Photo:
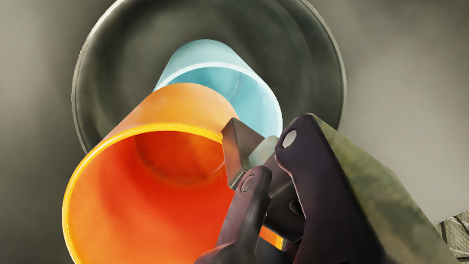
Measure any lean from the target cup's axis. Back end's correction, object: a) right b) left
a

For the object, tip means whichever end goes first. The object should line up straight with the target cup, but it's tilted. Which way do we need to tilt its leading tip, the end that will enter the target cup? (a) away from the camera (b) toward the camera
b

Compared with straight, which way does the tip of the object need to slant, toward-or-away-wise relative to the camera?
Toward the camera

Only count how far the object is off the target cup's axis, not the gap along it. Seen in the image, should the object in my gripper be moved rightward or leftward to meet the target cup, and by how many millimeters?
Rightward, 14 mm

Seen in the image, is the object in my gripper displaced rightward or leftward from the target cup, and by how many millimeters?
Leftward, 14 mm

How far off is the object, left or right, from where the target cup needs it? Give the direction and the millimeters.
14 mm left

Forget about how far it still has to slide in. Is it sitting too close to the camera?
Yes

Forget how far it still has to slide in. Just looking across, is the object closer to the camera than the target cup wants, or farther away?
closer

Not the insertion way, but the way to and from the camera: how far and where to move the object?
13 mm farther from the camera
